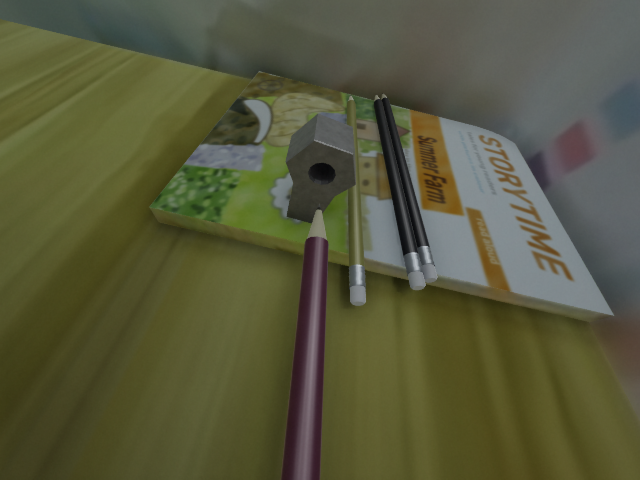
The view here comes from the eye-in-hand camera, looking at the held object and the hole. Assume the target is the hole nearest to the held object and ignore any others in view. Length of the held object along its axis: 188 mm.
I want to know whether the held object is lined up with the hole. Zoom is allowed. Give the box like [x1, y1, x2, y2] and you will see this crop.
[230, 120, 440, 330]
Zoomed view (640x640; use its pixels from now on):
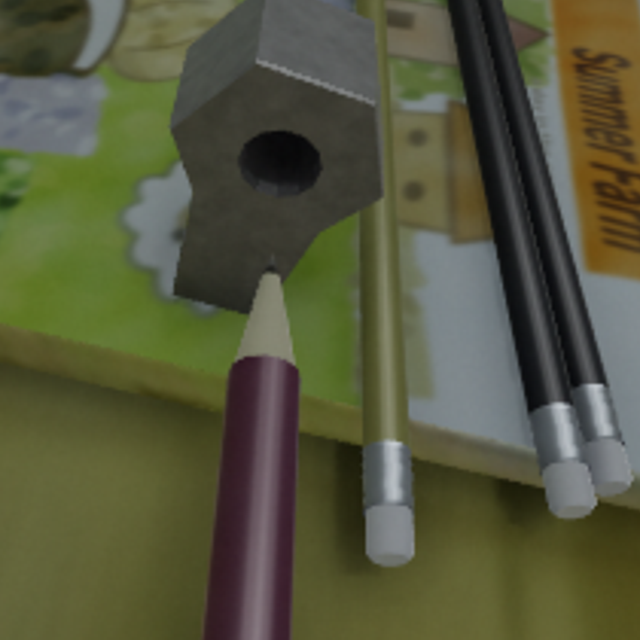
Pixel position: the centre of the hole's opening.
(280, 165)
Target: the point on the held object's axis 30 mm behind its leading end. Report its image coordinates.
(256, 493)
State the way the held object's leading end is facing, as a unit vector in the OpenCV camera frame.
[0.05, -0.83, 0.56]
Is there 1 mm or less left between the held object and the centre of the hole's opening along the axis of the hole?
no
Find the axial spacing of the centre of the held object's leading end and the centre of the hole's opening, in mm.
20 mm
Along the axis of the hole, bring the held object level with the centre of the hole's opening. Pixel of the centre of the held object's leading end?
(283, 143)
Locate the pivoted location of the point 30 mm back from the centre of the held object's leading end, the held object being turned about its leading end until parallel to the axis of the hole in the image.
(249, 490)
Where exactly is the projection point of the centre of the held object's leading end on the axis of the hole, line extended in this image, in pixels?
(269, 273)
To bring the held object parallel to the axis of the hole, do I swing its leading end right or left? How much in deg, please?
right, 1 degree
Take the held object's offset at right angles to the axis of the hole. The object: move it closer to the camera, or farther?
Farther
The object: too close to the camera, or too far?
Too close
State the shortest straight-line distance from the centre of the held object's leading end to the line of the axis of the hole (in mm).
4 mm
